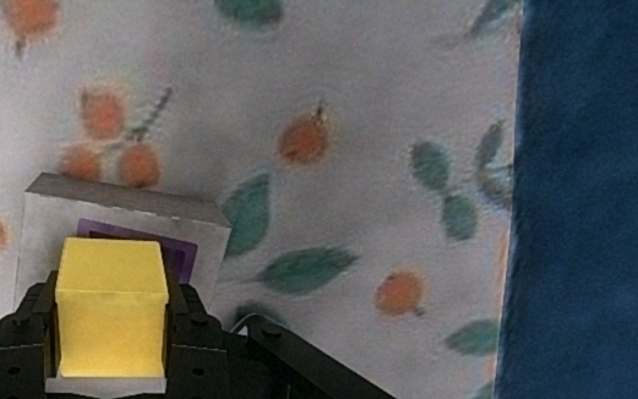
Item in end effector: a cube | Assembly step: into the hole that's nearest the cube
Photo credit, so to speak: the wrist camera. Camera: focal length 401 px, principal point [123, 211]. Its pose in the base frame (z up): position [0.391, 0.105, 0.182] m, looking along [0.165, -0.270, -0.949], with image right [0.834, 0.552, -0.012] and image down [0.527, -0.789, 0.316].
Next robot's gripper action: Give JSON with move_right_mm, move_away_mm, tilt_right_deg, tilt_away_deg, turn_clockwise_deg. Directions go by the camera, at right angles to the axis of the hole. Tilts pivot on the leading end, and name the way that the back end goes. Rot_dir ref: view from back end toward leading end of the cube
{"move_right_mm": 6.5, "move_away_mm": 4.9, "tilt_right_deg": -1, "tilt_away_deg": -6, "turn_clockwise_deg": 10}
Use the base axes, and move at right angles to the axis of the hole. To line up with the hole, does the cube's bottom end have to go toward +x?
yes
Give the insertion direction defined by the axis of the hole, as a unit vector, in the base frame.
[0.00, 0.00, -1.00]
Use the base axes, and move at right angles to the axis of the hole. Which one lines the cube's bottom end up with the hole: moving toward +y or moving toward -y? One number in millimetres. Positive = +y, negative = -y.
-0.8
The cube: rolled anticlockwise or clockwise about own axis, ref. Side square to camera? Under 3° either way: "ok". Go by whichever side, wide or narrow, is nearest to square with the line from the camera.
ok
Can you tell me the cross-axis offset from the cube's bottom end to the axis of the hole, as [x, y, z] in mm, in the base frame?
[8.1, -0.8, 0.0]
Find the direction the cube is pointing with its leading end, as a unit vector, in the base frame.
[-0.07, 0.08, -0.99]
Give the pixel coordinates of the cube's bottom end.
[113, 278]
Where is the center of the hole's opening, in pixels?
[128, 285]
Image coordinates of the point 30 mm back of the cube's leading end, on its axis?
[111, 329]
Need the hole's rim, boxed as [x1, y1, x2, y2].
[74, 230, 187, 334]
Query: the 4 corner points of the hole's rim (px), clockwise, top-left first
[87, 230], [187, 247], [166, 334], [74, 320]
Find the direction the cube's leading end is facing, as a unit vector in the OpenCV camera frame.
[-0.01, -0.42, 0.91]
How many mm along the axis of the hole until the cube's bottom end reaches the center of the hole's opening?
3.9 mm
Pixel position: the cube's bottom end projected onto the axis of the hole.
[128, 289]
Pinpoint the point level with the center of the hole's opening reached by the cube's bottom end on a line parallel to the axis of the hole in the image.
[113, 273]
